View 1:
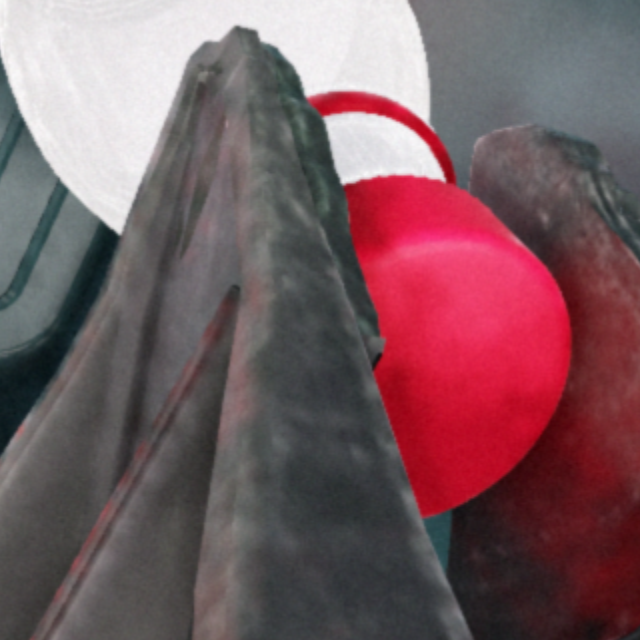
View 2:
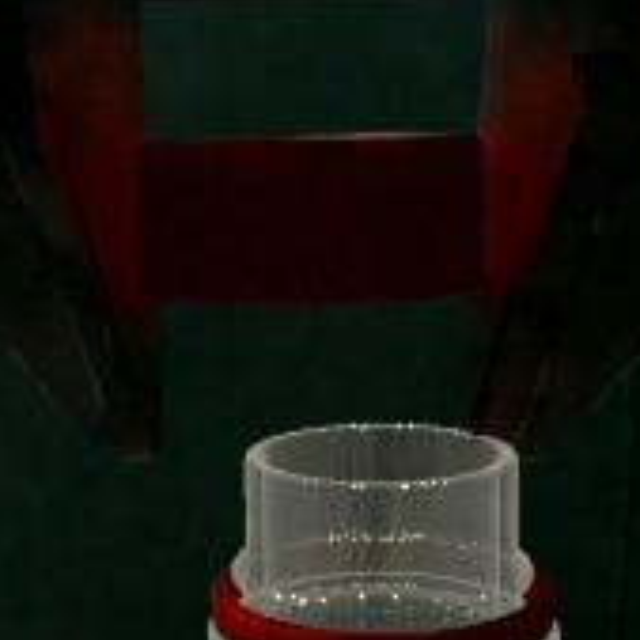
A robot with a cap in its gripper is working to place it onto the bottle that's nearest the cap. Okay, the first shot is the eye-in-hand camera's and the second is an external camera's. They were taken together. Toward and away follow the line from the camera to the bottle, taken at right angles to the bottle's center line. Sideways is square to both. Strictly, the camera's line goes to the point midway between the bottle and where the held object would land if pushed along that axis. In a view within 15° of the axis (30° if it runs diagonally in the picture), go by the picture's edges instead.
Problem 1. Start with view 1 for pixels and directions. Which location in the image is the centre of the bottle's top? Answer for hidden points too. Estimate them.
x=374, y=267
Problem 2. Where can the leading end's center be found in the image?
x=377, y=318
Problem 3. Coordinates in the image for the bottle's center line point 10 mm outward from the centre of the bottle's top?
x=406, y=310
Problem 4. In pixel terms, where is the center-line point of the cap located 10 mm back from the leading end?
x=414, y=368
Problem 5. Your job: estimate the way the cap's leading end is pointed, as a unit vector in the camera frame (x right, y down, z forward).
[-0.38, -0.33, 0.86]
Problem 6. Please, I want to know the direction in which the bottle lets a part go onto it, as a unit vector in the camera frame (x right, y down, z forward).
[-0.37, -0.35, 0.86]
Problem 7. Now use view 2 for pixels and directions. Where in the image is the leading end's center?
x=309, y=285
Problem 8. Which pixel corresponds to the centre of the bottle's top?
x=379, y=451
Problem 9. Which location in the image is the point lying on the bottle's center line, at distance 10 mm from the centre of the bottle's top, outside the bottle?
x=378, y=343
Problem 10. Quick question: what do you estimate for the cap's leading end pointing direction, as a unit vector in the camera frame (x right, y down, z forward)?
[0.03, 0.99, 0.14]
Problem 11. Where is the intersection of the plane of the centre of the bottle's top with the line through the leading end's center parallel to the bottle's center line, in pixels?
x=312, y=450
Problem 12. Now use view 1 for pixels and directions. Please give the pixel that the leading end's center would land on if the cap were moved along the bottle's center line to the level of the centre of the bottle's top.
x=329, y=251
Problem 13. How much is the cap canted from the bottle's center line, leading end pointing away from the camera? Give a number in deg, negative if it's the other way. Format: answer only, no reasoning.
1
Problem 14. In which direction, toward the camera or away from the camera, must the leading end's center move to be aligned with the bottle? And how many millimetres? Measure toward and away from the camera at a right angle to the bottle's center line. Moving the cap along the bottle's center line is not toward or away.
Away, 5 mm
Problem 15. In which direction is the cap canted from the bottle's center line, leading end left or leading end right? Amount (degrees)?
Left, 1 degree
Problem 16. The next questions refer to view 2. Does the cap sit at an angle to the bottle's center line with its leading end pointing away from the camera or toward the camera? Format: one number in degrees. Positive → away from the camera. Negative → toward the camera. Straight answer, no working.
-1
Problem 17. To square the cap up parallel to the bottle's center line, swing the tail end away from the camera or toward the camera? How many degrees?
Toward, 1 degree
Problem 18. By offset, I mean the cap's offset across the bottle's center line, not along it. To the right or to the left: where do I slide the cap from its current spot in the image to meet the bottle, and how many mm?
To the right, 6 mm
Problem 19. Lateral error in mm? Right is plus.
-6 mm
